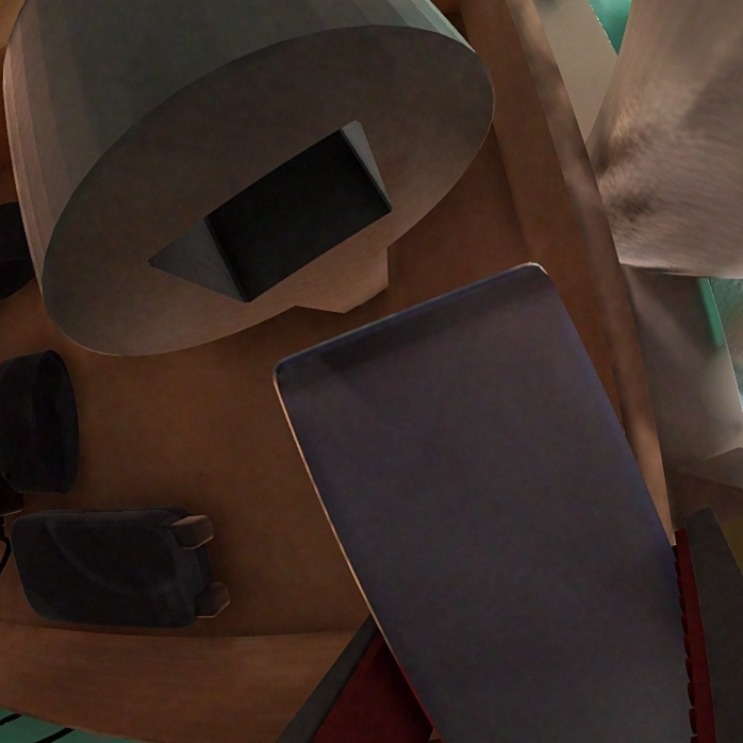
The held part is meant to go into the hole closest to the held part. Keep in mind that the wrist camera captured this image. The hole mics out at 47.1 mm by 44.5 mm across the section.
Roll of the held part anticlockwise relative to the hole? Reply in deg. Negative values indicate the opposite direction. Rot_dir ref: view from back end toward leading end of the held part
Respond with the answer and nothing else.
-10

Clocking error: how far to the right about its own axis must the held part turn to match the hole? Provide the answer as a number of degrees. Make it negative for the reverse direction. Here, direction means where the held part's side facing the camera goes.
-10

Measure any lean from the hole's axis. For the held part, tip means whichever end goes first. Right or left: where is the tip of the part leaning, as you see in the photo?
right

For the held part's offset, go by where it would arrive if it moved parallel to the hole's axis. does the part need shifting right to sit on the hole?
no

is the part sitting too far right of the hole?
yes

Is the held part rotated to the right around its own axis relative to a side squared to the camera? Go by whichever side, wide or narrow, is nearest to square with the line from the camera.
Yes

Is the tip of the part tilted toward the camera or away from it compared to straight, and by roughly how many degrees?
Away from the camera, 4°

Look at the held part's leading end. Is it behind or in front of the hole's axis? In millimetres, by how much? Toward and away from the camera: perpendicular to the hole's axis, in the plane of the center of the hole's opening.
In front, 5 mm

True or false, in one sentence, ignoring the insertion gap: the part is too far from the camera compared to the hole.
False, it is not too far from the camera.

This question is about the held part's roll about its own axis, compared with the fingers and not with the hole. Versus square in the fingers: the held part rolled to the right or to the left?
Right

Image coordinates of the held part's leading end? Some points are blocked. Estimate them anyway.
x=405, y=341

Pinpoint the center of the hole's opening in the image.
x=288, y=229

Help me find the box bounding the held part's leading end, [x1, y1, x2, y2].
[266, 254, 539, 400]

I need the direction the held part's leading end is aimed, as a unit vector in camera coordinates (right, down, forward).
[-0.40, -0.90, 0.19]

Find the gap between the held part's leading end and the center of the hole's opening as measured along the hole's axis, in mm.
33 mm

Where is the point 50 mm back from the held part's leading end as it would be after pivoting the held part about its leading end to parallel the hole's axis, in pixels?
x=544, y=562

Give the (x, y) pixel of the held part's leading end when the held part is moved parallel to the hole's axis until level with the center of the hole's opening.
x=320, y=199
